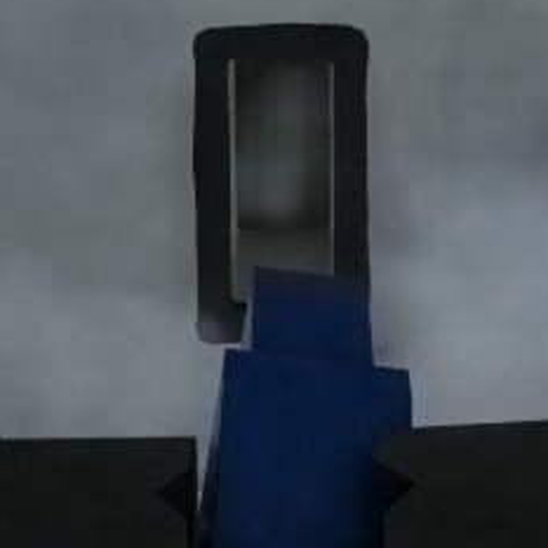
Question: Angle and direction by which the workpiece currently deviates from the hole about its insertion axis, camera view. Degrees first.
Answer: 9.0° clockwise
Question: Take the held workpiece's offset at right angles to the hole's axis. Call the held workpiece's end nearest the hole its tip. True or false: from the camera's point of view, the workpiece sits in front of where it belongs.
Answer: False
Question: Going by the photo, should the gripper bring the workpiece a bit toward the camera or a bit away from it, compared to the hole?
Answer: A bit toward the camera, 1.8 mm.
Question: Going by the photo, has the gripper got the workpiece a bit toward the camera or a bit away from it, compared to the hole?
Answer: A bit away from the camera, 1.8 mm.
